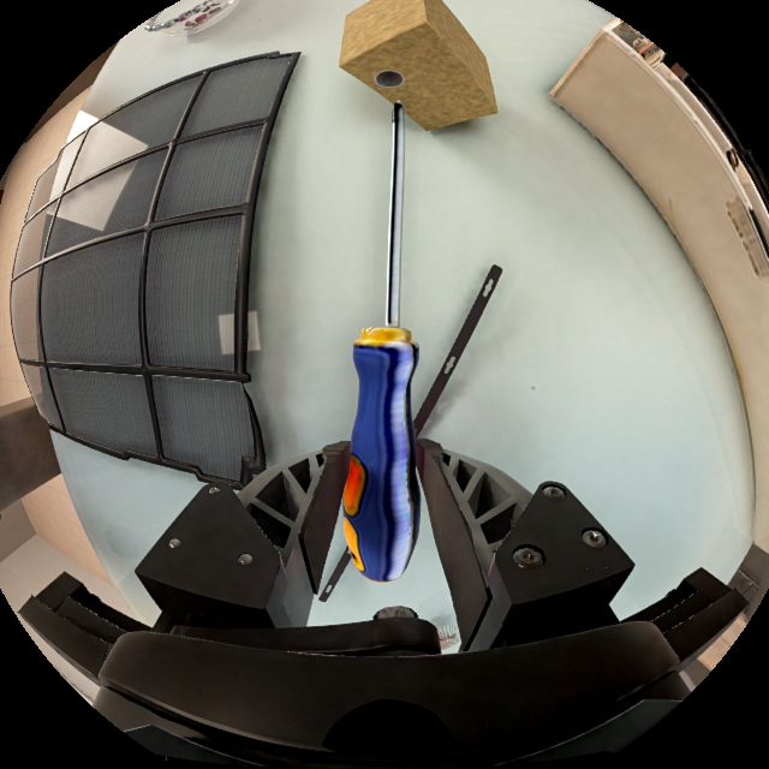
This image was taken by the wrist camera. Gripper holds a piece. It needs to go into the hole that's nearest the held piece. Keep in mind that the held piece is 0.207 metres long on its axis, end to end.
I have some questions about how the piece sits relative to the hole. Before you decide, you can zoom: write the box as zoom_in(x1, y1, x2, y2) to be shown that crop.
zoom_in(340, 30, 470, 160)
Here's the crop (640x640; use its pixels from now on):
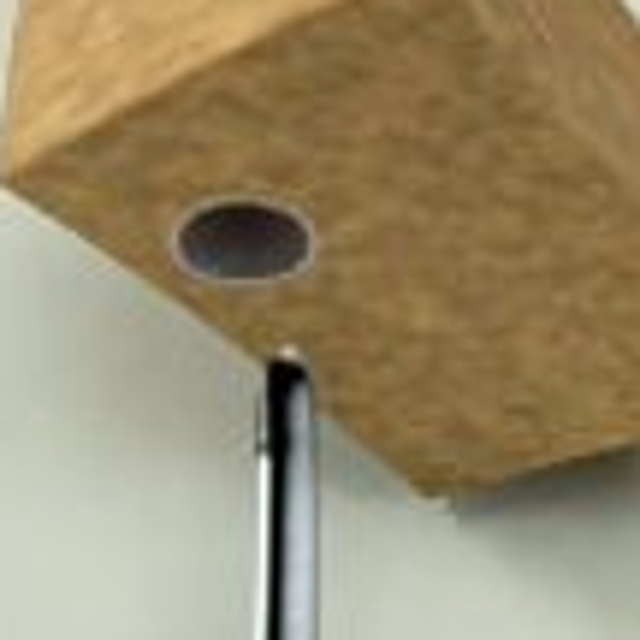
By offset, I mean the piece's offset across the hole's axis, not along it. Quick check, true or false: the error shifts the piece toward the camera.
False
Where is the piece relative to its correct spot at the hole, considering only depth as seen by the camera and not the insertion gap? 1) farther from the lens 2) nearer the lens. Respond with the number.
1
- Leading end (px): (286, 349)
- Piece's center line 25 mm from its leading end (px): (280, 566)
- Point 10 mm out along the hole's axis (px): (244, 316)
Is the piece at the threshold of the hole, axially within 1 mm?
No
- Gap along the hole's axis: 9.0 mm
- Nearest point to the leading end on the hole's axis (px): (244, 308)
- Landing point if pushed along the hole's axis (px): (284, 283)
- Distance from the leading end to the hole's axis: 6.5 mm
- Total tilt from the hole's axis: 2°
